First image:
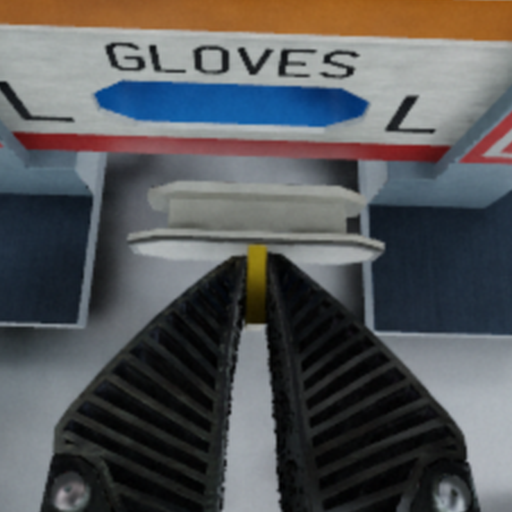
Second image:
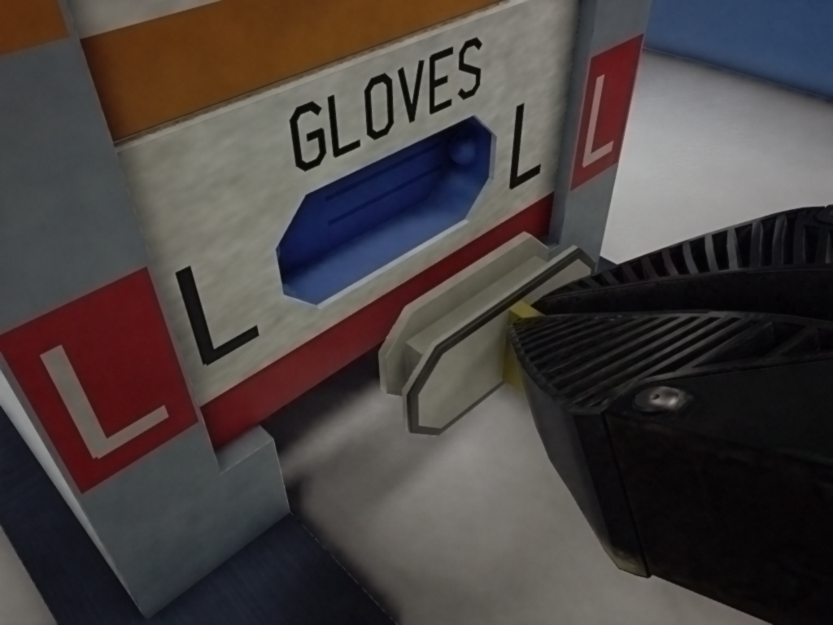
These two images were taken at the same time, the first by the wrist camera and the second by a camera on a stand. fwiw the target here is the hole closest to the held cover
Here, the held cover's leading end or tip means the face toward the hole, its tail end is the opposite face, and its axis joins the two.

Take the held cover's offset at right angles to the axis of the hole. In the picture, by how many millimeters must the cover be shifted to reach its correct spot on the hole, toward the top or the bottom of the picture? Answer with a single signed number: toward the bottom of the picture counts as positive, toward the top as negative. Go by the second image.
-11 mm
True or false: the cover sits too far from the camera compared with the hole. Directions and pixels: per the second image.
True
